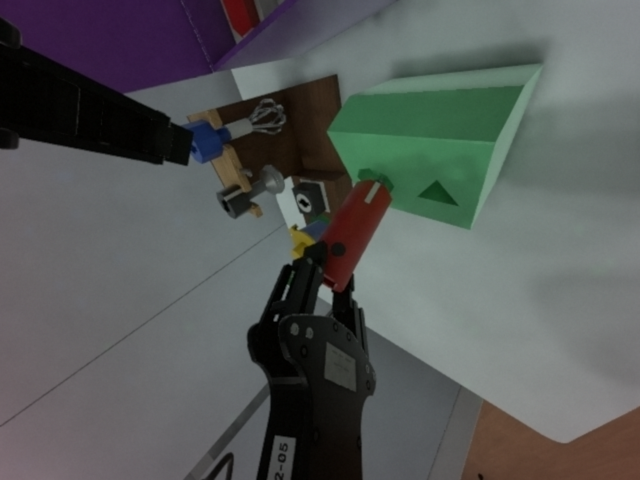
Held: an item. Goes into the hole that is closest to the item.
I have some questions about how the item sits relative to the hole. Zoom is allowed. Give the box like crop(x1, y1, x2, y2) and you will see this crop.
crop(300, 130, 480, 310)
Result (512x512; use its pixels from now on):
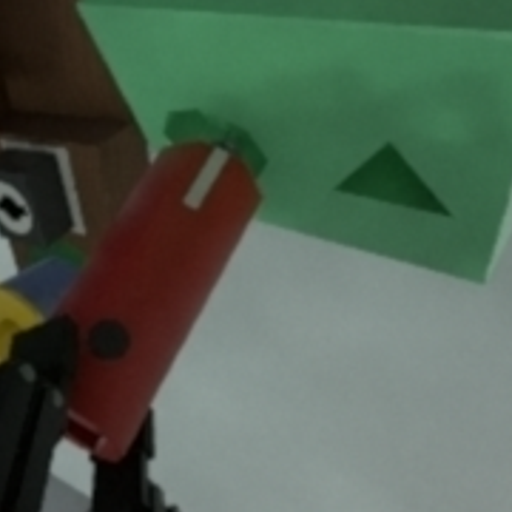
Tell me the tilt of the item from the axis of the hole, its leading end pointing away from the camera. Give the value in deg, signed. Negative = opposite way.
14
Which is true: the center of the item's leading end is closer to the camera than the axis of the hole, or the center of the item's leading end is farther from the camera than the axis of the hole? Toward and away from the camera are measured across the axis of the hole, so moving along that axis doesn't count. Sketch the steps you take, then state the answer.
Leading end at (226, 151), hole at (213, 146)
Gap along the axis ≈ 2.3 mm
Pushed straight in, it lands at (229, 145)
Its miss has a component of 8.6 px closer to the camera
Scale that way ≈ 1.54 px/mm
Offset = 8.6 / 1.54 = 5.6 mm
Answer: Closer
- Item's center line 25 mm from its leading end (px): (192, 207)
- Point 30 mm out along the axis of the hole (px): (169, 221)
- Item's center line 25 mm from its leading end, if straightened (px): (188, 216)
